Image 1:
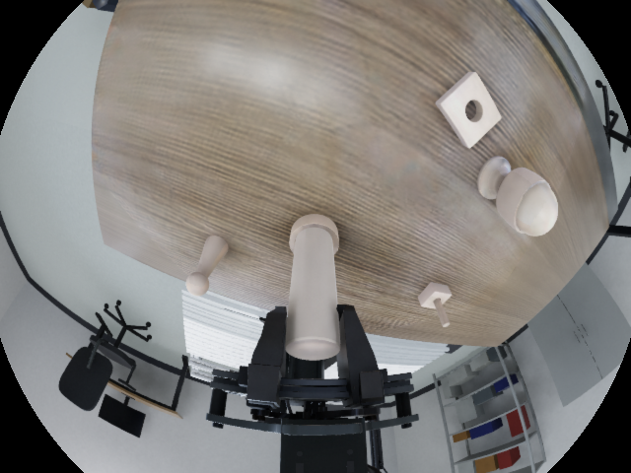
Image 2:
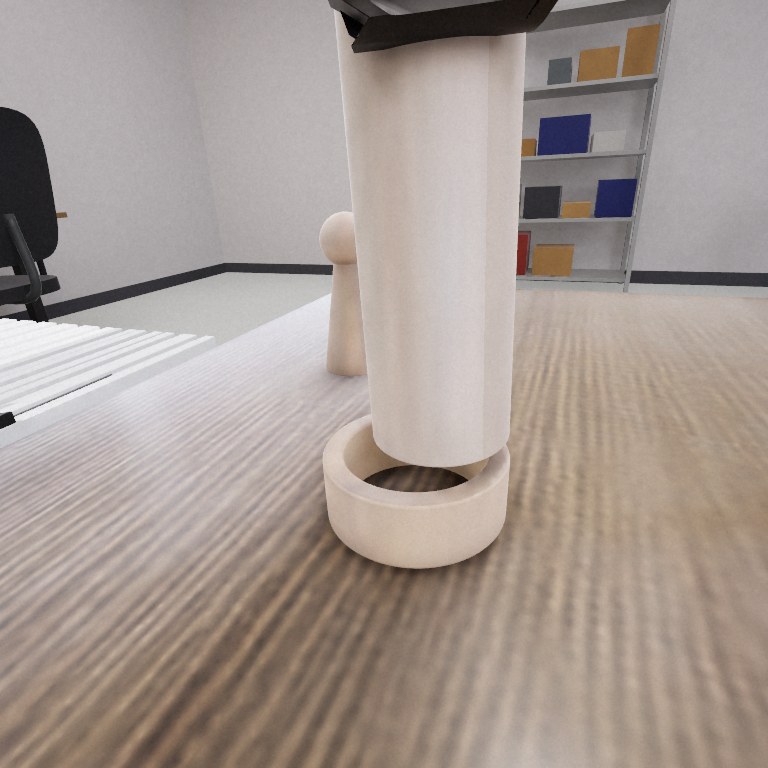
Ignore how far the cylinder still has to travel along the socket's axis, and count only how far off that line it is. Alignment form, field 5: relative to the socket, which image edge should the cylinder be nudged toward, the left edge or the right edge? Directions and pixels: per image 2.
Left edge
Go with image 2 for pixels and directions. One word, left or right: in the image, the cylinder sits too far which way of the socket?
right
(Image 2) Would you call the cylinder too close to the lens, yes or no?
No
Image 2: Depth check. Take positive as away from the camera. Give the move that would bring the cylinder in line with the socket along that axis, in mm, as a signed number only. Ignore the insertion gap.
-1.0
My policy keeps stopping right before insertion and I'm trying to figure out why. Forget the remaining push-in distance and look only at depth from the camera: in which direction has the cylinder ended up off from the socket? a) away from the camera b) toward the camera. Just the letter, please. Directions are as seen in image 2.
a
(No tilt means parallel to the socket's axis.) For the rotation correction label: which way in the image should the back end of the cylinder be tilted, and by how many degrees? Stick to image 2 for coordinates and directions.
Right, 2°
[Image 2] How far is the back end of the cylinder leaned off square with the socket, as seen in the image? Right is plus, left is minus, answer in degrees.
-2°
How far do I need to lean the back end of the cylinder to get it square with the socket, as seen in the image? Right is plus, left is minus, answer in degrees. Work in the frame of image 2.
2°
